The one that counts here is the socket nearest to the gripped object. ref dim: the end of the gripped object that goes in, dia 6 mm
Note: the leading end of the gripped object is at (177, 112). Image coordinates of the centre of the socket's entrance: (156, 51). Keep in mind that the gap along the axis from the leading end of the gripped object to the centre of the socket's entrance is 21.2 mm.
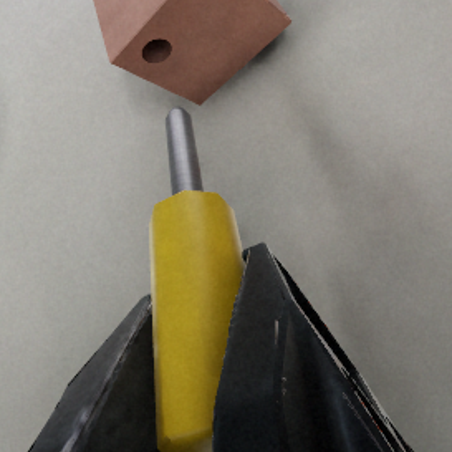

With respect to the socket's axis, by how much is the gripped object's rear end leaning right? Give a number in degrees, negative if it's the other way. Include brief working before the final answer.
Leading end at (177, 112)
50 mm back along its center line: (207, 342)
If it were straight, that would be at (265, 347)
The difference has a component of 49.2 px left
At about 6.82 px/mm, that's 49.2 / 6.82 = 7.2 mm
Its rear end leans asin(7.2 / 50) = 8° that way, so its leading end points right
Answer: -8

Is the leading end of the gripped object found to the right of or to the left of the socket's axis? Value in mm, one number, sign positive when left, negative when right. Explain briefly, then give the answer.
Leading end at (177, 112), socket at (156, 51)
Gap along the axis ≈ 21.2 mm
Pushed straight in, it lands at (154, 52)
Its miss has a component of 2.2 px left
Scale that way ≈ 3.9 px/mm
Offset = 2.2 / 3.9 = 0.6 mm
Answer: 0.6

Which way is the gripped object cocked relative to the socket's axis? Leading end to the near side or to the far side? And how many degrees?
Far side, 12°
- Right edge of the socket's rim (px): (171, 45)
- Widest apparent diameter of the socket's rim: 31 px
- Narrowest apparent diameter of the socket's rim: 23 px
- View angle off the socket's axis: 42°
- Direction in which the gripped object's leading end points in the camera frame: [-0.08, -0.66, 0.74]
